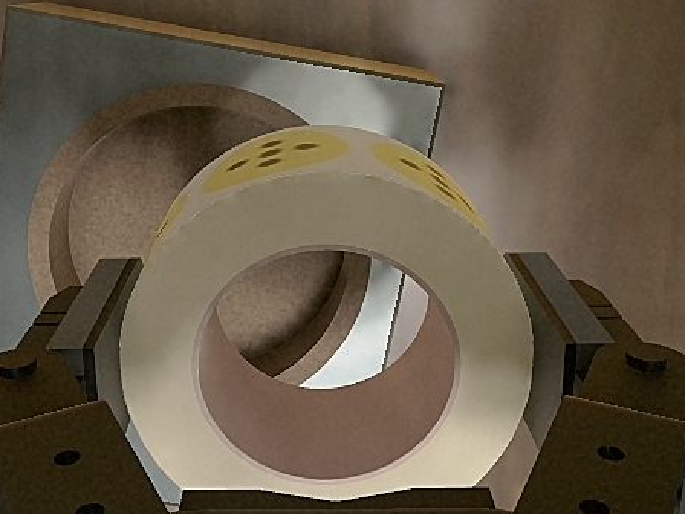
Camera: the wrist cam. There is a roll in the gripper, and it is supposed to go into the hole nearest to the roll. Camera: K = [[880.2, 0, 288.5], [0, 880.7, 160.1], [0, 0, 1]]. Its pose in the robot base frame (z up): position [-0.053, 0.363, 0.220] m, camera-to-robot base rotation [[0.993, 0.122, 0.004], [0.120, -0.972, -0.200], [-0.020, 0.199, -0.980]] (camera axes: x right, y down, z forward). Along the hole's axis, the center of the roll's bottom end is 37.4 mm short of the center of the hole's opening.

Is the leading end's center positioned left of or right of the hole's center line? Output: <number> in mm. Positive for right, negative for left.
25.7
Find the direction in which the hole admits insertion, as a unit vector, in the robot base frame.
[0.00, 0.00, -1.00]
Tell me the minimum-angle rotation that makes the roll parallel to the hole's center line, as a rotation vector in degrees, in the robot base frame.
[-5, -1, 0]
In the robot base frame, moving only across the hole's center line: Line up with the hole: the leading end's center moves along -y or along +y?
-y
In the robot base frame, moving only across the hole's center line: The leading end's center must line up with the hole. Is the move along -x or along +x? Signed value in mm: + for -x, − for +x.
26.3
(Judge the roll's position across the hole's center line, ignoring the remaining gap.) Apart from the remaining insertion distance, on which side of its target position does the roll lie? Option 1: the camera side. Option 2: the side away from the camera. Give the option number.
1
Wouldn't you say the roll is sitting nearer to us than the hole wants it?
Yes
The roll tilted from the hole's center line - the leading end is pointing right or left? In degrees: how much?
Left, 1°
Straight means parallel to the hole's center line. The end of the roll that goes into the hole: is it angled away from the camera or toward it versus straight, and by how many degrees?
Toward the camera, 5°
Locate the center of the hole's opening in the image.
[198, 254]
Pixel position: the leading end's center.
[321, 293]
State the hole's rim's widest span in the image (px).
302 px
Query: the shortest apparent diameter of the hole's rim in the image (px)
286 px
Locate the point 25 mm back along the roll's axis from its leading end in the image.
[325, 361]
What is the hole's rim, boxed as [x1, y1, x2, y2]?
[49, 106, 348, 393]
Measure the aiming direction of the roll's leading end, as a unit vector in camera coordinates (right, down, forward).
[0.01, -0.28, 0.96]
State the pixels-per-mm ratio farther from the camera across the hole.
4.2
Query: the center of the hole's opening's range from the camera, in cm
20.1 cm
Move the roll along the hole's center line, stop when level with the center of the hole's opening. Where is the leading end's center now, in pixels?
[318, 235]
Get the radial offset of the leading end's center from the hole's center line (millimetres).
27.4 mm
